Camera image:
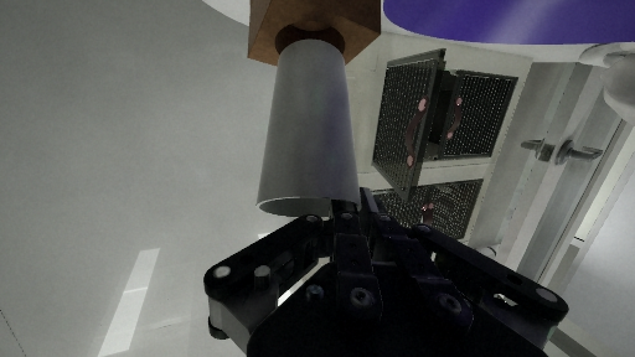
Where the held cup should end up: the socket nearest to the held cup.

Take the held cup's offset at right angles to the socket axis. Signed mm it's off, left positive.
-2 mm

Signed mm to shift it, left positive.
2 mm

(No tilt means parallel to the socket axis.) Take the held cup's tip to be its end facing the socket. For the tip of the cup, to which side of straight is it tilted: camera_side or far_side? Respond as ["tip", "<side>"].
["tip", "far_side"]

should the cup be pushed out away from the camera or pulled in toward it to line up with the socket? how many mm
pushed out away from the camera, 7 mm

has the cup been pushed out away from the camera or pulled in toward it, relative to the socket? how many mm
pulled in toward the camera, 7 mm

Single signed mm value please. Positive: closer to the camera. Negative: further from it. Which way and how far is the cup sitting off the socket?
7
